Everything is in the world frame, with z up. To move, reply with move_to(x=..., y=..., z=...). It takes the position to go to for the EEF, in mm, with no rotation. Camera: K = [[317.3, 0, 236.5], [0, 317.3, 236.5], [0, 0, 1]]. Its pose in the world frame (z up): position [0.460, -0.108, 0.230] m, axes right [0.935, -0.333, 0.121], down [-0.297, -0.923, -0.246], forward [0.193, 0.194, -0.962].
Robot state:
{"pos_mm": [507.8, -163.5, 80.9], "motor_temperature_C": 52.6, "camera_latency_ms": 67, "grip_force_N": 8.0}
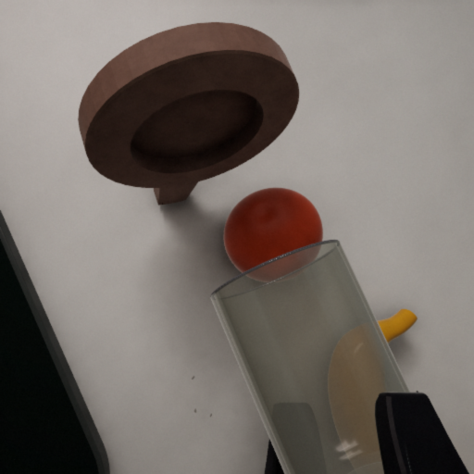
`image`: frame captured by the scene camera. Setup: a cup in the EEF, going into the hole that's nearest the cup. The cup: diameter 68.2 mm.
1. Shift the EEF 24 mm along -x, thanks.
move_to(x=483.8, y=-163.5, z=80.9)
